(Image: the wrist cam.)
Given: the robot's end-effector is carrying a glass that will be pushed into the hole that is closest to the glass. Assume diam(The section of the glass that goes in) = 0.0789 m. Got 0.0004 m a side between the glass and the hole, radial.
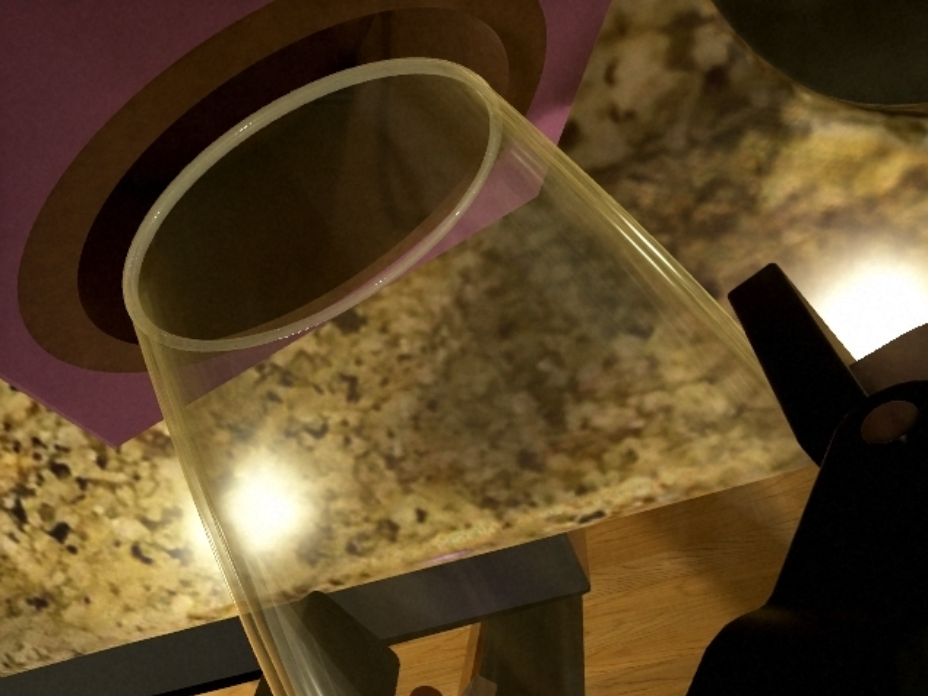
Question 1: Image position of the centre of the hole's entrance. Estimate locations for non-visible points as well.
(315, 202)
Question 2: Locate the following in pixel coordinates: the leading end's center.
(326, 219)
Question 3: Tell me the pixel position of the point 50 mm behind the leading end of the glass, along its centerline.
(492, 471)
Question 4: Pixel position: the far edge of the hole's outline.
(363, 270)
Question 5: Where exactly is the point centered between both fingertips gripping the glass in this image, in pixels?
(540, 462)
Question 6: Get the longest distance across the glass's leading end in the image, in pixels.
425 px
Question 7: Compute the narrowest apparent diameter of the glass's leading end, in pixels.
211 px
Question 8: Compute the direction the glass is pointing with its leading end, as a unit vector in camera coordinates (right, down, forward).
[-0.54, -0.80, 0.26]
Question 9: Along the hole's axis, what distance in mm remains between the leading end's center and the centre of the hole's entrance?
3.9 mm
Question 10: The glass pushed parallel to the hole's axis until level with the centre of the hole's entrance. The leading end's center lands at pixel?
(313, 202)
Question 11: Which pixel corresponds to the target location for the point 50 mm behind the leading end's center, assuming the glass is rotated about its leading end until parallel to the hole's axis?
(501, 468)
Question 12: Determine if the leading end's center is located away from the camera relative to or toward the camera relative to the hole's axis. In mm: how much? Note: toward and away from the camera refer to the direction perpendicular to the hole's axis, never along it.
toward, 0.5 mm
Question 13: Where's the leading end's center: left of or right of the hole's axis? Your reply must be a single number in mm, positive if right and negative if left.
-0.3
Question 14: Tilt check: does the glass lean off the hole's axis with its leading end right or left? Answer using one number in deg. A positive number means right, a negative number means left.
2
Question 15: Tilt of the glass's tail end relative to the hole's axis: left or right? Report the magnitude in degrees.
left, 2°
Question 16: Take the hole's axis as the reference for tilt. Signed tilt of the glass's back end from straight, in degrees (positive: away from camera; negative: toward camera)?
-4°
